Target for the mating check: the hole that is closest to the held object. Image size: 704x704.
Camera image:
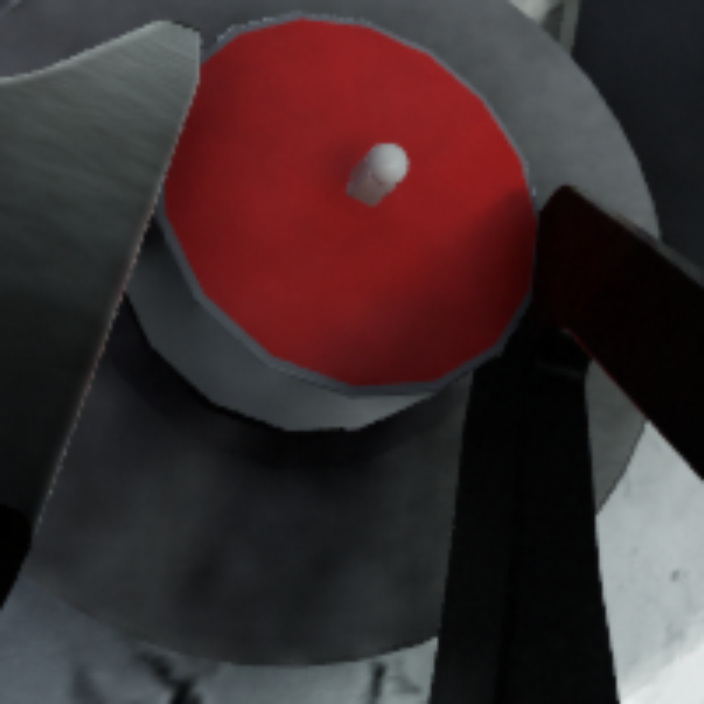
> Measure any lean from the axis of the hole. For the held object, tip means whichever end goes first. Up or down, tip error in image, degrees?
Down 7°
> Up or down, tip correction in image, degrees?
Up 7°
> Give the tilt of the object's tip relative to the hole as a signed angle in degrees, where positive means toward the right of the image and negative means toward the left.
-11°
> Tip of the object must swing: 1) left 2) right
2
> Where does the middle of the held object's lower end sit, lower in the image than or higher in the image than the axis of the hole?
lower
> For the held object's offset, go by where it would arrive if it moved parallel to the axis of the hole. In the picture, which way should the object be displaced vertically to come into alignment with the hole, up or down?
Up
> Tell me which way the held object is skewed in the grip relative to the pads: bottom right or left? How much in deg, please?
0°
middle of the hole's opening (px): (305, 253)
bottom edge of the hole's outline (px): (310, 436)
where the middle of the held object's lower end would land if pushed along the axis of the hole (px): (291, 261)
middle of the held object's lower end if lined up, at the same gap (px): (317, 237)
